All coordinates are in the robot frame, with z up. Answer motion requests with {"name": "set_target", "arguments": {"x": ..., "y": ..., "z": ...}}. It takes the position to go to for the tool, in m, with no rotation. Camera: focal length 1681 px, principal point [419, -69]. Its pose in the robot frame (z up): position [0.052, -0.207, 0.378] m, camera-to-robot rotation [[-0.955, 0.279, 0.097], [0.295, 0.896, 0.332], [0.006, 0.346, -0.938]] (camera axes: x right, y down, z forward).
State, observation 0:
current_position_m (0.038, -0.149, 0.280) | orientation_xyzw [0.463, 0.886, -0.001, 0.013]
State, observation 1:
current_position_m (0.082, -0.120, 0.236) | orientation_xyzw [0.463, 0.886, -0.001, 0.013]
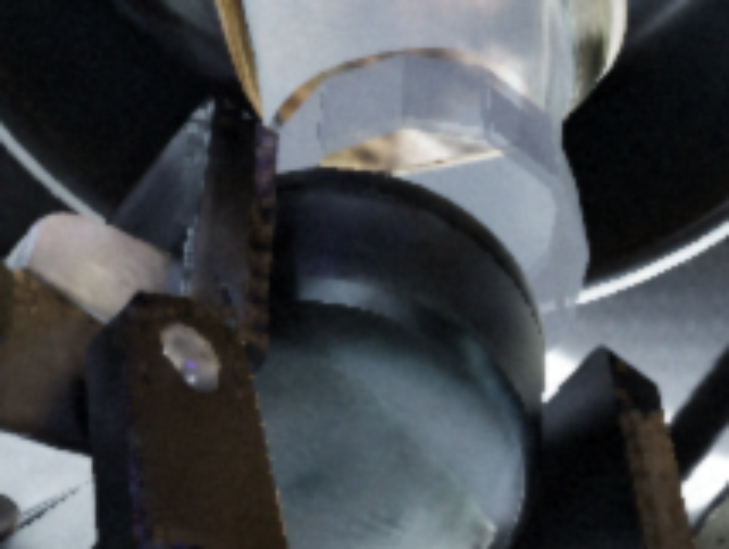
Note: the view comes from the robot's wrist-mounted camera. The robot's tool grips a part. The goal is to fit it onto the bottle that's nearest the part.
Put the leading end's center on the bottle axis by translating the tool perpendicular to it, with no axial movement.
{"name": "set_target", "arguments": {"x": 0.075, "y": -0.122, "z": 0.236}}
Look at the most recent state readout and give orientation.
[0.463, 0.886, -0.001, 0.013]
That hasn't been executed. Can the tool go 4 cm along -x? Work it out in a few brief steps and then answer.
Now at (0.082, -0.120, 0.236)
Move by (-0.040, 0.000, 0.000)
x: 0.082 - 0.040 = 0.042
y: -0.120 + 0.000 = -0.120
z: 0.236 + 0.000 = 0.236
So: {"name": "set_target", "arguments": {"x": 0.042, "y": -0.120, "z": 0.236}}
